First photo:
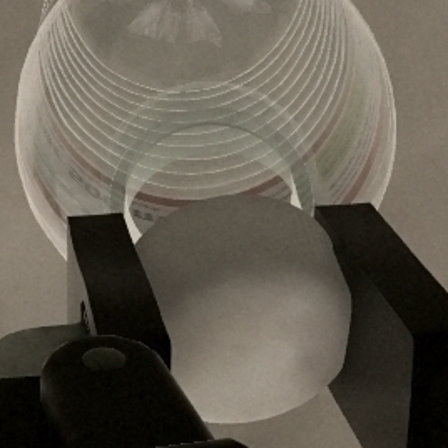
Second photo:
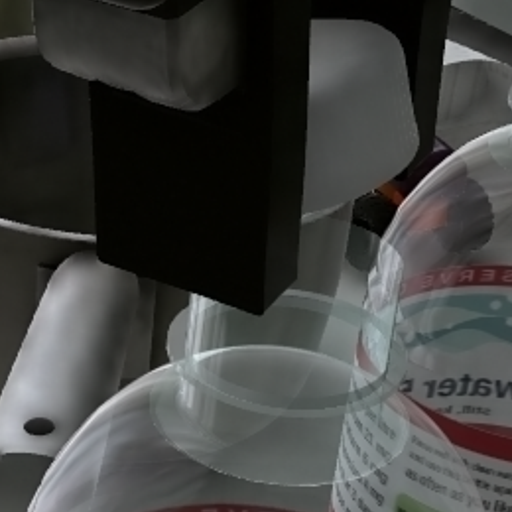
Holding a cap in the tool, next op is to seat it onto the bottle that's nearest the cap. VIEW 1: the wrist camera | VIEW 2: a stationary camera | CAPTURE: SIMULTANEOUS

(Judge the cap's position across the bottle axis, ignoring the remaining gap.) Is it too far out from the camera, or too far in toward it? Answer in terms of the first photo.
Too far out from the camera, 2 mm.
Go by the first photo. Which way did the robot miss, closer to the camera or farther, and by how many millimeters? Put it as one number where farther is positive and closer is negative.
+2 mm
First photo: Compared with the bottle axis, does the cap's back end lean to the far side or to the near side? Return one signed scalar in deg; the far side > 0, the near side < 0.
15.5
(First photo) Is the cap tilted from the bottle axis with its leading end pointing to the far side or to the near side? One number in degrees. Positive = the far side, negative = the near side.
-15.5
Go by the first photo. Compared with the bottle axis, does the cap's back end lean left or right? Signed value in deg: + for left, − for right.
-5.9
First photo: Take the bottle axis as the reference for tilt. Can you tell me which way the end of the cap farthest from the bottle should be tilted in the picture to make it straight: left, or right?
Left
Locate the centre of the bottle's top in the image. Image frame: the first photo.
(210, 207)
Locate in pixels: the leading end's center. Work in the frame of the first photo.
(227, 285)
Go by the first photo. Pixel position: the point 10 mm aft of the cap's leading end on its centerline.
(243, 337)
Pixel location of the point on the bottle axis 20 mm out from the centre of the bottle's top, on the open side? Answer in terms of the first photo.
(218, 263)
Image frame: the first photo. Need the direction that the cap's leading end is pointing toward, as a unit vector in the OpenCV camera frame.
[-0.06, -0.55, 0.83]
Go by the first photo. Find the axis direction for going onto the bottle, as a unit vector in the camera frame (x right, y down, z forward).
[0.10, -0.33, 0.94]
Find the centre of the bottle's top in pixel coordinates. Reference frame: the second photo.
(287, 343)
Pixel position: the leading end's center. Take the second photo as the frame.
(292, 161)
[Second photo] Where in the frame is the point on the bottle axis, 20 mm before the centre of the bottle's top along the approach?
(308, 185)
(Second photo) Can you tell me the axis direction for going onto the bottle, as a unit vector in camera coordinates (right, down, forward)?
[-0.06, 0.81, 0.59]
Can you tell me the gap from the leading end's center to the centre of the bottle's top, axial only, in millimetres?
23 mm
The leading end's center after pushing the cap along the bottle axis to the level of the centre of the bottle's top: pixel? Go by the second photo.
(269, 341)
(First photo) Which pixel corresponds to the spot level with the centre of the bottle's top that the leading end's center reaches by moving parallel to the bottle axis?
(217, 219)
